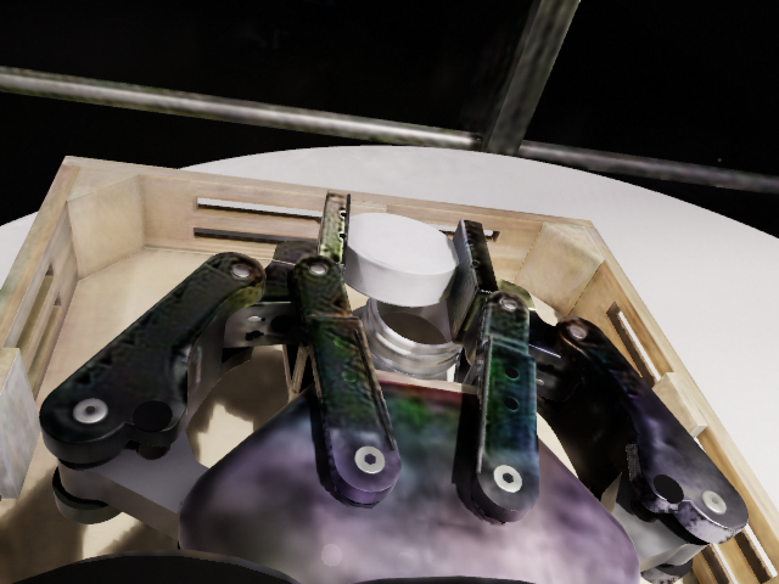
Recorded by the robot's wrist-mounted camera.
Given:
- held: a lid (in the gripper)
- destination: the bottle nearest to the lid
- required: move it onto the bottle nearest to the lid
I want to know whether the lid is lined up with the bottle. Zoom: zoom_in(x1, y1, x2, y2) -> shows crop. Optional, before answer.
zoom_in(210, 150, 520, 460)
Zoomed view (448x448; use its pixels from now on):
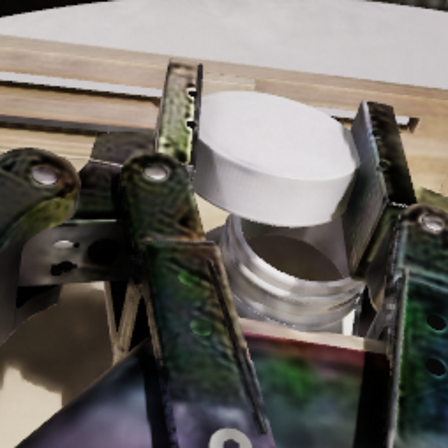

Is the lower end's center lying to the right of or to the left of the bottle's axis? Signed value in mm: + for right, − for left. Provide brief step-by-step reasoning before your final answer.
Lower end at (263, 176), bottle at (305, 229)
Gap along the axis ≈ 11.5 mm
Pushed straight on, it lands at (251, 213)
Its miss has a component of 56.4 px left
Scale that way ≈ 4.31 px/mm
Offset = 56.4 / 4.31 = 13.1 mm
Answer: -13.1

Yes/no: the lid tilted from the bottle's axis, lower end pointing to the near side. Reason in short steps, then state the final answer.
If it were straight, the lid would be seen about 51° from end-on
It's seen about 62° from end-on
Its upper end leans 62 - 51 = 11° to the far side, so its lower end points to the near side
Answer: yes
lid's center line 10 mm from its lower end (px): (274, 137)
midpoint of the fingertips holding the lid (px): (271, 116)
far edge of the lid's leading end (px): (279, 141)
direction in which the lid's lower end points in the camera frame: [-0.24, 0.83, 0.50]
